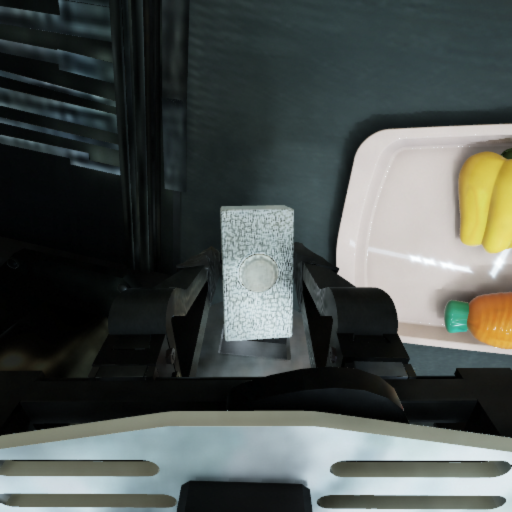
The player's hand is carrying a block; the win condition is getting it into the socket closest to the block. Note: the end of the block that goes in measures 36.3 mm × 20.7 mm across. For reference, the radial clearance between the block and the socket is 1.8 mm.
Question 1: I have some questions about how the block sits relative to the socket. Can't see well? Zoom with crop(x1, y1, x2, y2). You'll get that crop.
crop(100, 150, 360, 410)
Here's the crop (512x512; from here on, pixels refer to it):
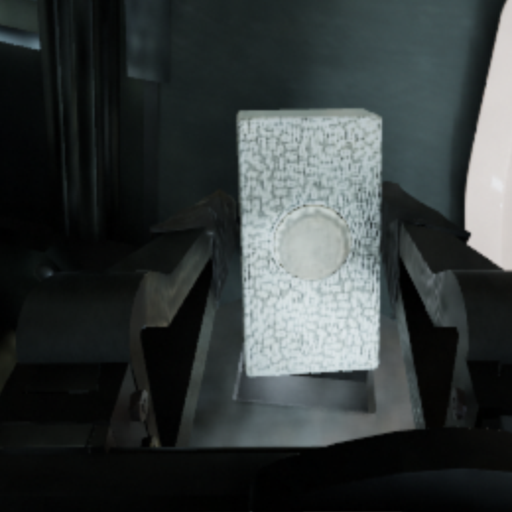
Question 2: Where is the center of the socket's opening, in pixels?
(306, 375)
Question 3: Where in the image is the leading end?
(308, 356)
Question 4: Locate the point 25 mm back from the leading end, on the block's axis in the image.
(308, 273)
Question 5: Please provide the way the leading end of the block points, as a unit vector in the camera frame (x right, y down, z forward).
[0.01, 0.97, 0.23]
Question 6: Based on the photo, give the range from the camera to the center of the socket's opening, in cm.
19.1 cm
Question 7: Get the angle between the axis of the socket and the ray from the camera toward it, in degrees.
46.6
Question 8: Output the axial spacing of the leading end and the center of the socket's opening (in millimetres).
8
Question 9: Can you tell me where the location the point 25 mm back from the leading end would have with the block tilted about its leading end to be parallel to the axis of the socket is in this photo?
(317, 285)
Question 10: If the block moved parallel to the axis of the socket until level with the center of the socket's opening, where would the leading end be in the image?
(306, 376)
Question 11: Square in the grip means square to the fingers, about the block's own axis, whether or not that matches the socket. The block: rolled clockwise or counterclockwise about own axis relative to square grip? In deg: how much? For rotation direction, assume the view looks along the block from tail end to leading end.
7.6 degrees counterclockwise
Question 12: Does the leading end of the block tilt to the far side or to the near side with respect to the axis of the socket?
Near side
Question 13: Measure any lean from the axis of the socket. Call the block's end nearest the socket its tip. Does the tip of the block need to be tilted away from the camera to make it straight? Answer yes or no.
yes
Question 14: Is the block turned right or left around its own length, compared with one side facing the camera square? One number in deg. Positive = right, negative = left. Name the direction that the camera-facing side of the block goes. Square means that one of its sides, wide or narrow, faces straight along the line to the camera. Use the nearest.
6.7
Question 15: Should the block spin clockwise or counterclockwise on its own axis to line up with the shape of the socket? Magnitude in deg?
8.0 degrees clockwise
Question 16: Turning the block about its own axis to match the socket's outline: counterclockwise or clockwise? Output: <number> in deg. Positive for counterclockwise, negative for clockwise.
-8.0
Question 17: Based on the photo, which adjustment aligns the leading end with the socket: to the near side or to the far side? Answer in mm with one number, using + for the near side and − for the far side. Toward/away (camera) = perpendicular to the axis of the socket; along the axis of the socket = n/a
0
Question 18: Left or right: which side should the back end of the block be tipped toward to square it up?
Right
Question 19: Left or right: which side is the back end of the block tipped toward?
Left
